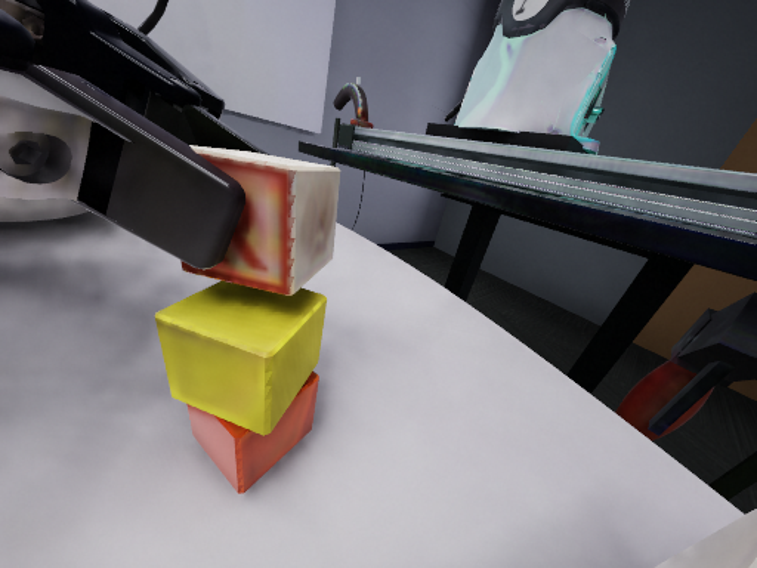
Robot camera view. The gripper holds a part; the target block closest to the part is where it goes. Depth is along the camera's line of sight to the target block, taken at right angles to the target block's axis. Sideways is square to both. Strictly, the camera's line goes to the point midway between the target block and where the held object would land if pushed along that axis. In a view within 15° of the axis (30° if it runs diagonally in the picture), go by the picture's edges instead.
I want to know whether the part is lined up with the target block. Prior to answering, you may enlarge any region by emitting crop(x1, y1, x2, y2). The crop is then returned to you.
crop(10, 90, 370, 450)
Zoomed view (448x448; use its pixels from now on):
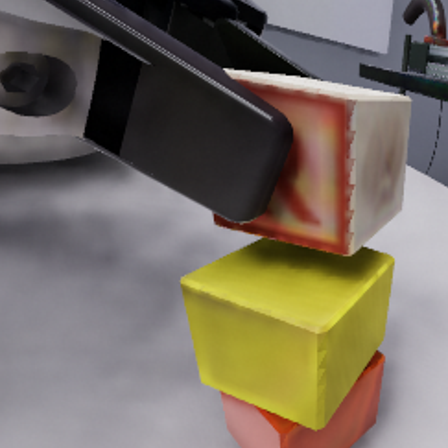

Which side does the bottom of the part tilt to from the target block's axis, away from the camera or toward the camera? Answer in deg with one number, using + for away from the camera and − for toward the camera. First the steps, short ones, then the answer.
If it were straight, the part would be seen about 65° from end-on
It's seen about 67° from end-on
Its upper end leans 67 - 65 = 2° away from the camera, so its bottom points toward the camera
Final answer: -2

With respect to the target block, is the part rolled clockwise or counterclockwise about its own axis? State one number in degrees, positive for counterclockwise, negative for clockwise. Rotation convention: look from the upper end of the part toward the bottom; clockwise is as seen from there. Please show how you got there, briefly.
Across its bottom, its midline runs from (263, 205) to (382, 231)
Matched to the target block, that would run from (267, 203) to (380, 233)
So it's rolled about 4° counterclockwise
Final answer: +4

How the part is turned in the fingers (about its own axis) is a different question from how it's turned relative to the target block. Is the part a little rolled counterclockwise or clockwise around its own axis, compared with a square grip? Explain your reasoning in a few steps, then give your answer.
Across its bottom, its midline runs from (263, 205) to (382, 231)
Square in the fingers, that would run from (258, 207) to (384, 228)
So it's rolled about 7° clockwise
Final answer: Clockwise

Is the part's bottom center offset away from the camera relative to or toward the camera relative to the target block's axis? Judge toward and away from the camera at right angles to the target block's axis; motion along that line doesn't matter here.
Away

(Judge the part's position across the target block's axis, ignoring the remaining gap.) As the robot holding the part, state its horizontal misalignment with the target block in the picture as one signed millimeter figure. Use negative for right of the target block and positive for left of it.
-3.7 mm

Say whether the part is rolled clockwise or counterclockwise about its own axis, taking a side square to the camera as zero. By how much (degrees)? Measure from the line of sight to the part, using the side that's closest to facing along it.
Clockwise, 31°

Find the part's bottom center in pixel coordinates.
(322, 218)

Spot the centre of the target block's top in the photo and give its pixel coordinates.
(303, 264)

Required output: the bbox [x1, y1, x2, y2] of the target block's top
[171, 221, 398, 332]

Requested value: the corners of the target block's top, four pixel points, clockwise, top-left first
(171, 277), (291, 221), (398, 255), (323, 332)

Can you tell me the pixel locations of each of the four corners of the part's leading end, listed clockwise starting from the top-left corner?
(210, 227), (301, 189), (403, 211), (352, 259)

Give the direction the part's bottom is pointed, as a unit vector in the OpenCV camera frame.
[-0.15, 0.89, 0.42]

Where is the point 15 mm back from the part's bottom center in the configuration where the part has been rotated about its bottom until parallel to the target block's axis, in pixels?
(323, 154)

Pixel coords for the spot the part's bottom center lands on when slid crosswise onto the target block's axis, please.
(303, 237)

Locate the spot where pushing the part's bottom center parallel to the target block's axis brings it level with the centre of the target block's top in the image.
(321, 242)
